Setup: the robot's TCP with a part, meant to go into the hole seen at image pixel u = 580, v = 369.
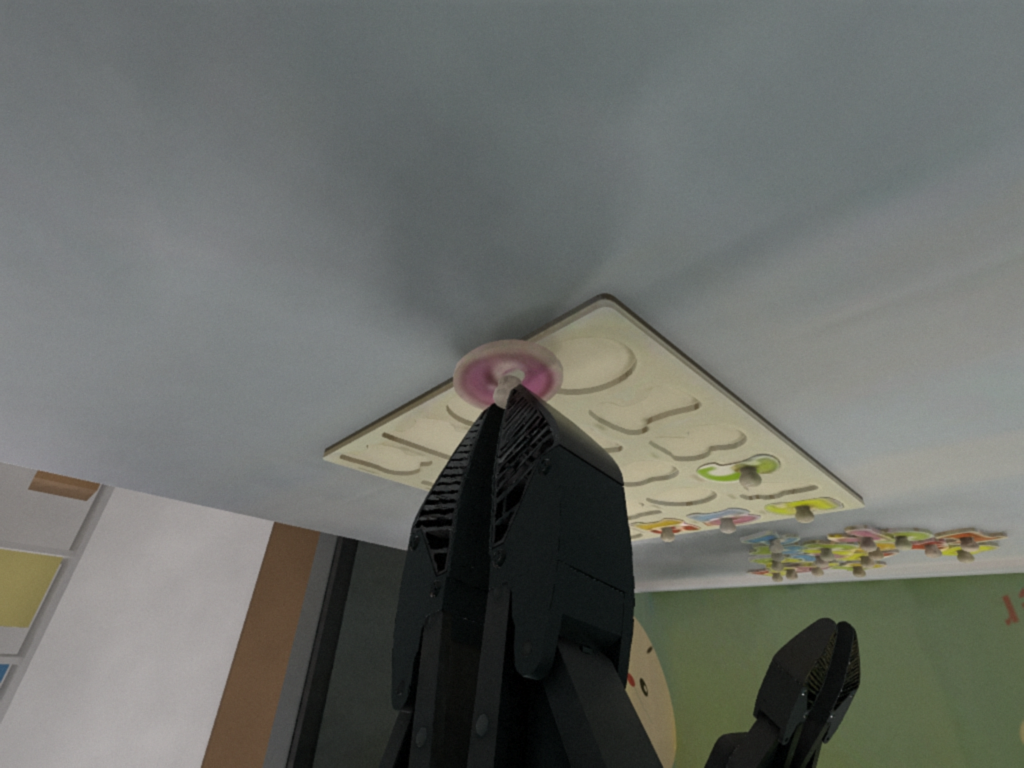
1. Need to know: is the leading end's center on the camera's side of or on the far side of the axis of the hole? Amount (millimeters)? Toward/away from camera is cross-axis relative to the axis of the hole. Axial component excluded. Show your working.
Leading end at (506, 376), hole at (580, 369)
Gap along the axis ≈ 7.8 mm
Pushed straight in, it lands at (507, 359)
Its miss has a component of 8.6 px towards the camera
Scale that way ≈ 1.35 px/mm
Offset = 8.6 / 1.35 = 6.4 mm
Answer: camera's side, 6.4 mm
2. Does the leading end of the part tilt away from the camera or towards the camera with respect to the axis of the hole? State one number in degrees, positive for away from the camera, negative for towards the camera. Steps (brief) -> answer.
If it were straight, the part would be seen about 59° from end-on
It's seen about 52° from end-on
Its rear end leans 59 - 52 = 7° towards the camera, so its leading end points away from the camera
Answer: 7
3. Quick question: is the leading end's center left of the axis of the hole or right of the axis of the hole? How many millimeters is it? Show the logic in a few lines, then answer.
Leading end at (506, 376), hole at (580, 369)
Gap along the axis ≈ 7.8 mm
Pushed straight in, it lands at (507, 359)
Its miss has a component of 72.9 px left
Scale that way ≈ 2.51 px/mm
Offset = 72.9 / 2.51 = 29.0 mm
Answer: left, 29.0 mm
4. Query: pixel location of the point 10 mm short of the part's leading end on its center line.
(504, 397)
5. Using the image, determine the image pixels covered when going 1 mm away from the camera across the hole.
1.3
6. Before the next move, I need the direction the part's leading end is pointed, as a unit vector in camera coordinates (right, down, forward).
[0.06, -0.80, 0.60]
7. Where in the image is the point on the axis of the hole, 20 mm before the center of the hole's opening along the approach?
(581, 413)
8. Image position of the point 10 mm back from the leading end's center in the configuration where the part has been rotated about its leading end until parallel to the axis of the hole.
(504, 398)
